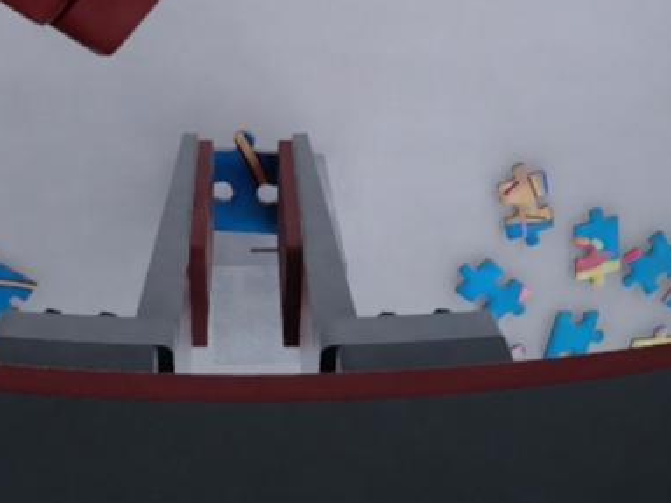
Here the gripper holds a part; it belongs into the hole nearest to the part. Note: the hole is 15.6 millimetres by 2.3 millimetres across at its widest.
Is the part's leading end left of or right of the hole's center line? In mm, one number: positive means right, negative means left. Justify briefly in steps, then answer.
Leading end at [245, 231], hole at [284, 249]
Gap along the axis ≈ 9.8 mm
Pushed straight in, it lands at [245, 268]
Its miss has a component of 39.1 px left
Scale that way ≈ 4.42 px/mm
Offset = 39.1 / 4.42 = 8.8 mm
=> -8.8
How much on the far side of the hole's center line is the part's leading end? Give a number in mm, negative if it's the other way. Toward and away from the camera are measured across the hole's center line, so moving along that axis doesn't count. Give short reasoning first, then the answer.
Leading end at [245, 231], hole at [284, 249]
Gap along the axis ≈ 9.8 mm
Pushed straight in, it lands at [245, 268]
Its miss has a component of 18.6 px towards the camera
Scale that way ≈ 2.24 px/mm
Offset = 18.6 / 2.24 = 8.3 mm
=> -8.3
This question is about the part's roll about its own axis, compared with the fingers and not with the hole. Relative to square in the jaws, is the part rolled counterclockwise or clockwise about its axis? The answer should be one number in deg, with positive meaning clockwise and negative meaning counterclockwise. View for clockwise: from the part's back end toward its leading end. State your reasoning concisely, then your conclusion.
Across its leading end, its midline runs from [211, 229] to [279, 233]
Square in the fingers, that would run from [210, 231] to [279, 231]
So it's rolled about 7° clockwise
=> 7
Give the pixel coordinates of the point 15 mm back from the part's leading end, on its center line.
[244, 172]
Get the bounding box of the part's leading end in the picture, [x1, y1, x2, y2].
[210, 227, 279, 235]
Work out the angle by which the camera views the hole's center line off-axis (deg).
59
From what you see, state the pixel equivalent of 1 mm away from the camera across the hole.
2.2
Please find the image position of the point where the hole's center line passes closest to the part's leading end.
[284, 213]
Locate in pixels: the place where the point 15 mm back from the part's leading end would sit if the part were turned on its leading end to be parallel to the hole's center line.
[244, 170]
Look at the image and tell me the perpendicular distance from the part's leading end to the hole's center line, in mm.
12.1
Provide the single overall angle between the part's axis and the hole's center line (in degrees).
3
